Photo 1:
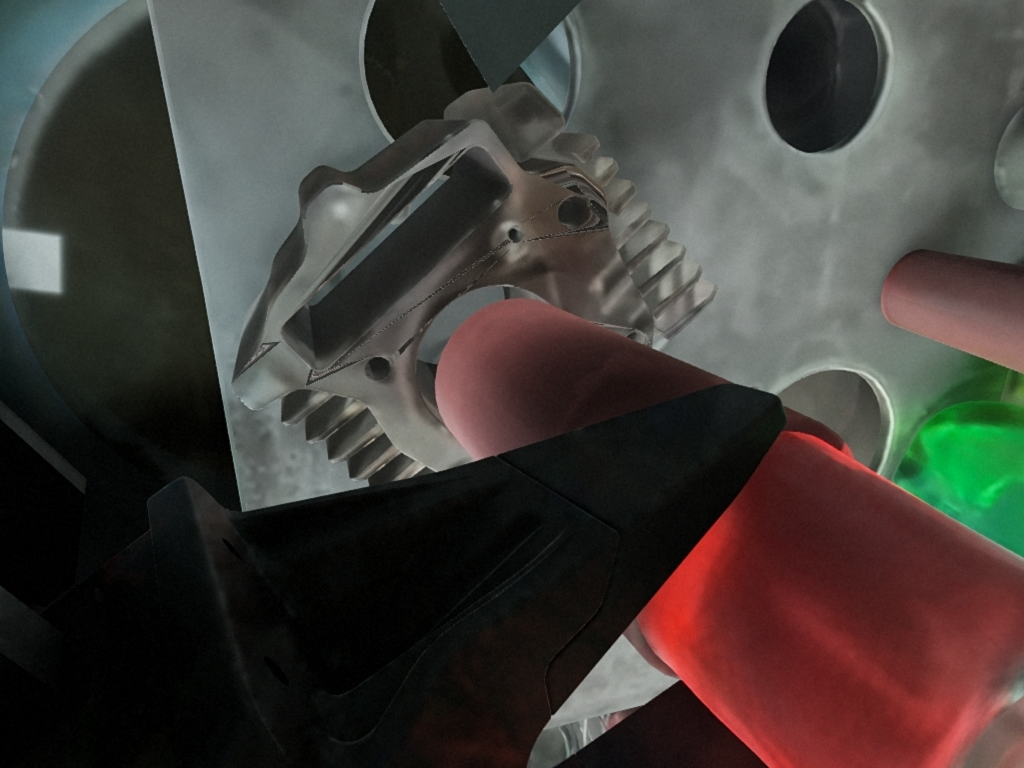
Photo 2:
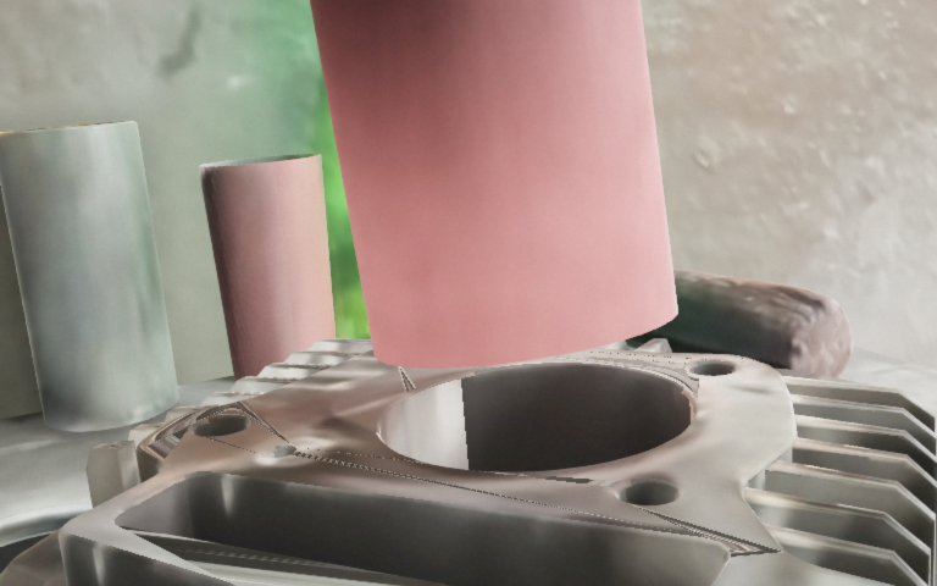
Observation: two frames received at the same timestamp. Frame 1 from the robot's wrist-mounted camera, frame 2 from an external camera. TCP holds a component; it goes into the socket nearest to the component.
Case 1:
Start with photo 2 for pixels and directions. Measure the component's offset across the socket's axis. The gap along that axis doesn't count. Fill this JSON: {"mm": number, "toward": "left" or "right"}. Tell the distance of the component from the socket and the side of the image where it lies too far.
{"mm": 1, "toward": "left"}

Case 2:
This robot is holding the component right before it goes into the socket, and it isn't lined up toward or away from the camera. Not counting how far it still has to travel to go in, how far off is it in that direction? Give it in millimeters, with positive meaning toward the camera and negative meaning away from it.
-1 mm

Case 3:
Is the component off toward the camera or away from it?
away

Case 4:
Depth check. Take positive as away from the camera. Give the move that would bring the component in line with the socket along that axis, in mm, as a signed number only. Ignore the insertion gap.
-1

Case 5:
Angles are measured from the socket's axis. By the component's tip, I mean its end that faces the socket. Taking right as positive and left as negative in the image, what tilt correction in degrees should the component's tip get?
-4°

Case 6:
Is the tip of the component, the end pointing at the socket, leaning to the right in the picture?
Yes

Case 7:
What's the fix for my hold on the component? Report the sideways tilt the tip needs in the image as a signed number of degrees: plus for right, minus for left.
-4°

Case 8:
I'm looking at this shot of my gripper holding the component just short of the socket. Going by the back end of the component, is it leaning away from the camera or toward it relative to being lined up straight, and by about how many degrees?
Away from the camera, 4°

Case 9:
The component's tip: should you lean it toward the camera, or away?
away
